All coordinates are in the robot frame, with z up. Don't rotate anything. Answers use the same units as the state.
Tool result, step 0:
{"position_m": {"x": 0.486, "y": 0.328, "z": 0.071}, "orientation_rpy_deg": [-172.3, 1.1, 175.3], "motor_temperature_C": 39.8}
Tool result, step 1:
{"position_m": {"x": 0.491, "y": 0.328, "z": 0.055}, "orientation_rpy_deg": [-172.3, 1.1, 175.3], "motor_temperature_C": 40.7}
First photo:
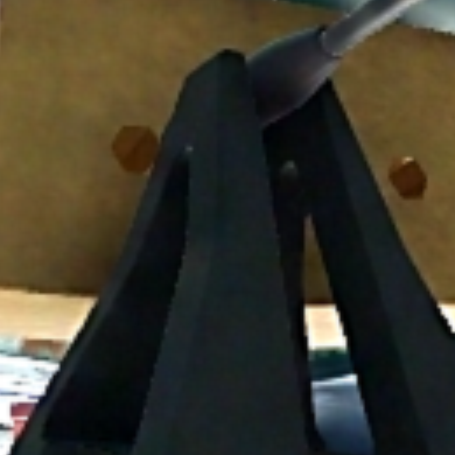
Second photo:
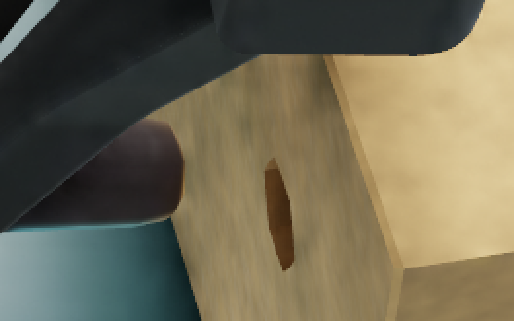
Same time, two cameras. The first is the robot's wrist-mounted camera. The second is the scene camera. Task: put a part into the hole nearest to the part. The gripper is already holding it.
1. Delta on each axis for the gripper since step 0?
{"x": 0.005, "y": 0.000, "z": -0.016}
